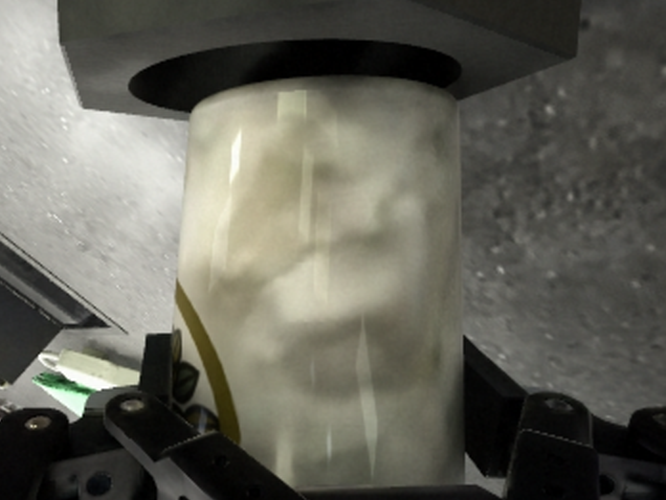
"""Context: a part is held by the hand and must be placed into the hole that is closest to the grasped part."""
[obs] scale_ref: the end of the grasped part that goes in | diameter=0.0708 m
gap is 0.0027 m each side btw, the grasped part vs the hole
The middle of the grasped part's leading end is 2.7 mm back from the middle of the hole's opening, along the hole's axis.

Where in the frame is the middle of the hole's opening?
(287, 88)
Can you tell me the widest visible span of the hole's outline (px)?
334
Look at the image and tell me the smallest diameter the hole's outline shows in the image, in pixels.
76
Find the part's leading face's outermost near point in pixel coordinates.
(322, 72)
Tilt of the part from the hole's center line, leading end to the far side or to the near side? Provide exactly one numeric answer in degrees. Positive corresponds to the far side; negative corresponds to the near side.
1
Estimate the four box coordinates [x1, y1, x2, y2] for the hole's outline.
[128, 39, 462, 117]
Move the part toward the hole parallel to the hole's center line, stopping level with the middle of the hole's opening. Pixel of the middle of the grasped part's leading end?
(318, 95)
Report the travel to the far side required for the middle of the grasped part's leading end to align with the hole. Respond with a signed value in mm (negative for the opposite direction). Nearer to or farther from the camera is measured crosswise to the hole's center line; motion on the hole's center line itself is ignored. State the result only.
-10
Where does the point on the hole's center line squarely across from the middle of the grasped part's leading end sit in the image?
(287, 100)
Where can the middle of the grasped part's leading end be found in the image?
(318, 106)
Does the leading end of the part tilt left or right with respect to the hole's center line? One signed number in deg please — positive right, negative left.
1
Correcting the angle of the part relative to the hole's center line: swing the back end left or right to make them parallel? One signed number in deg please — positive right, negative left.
1
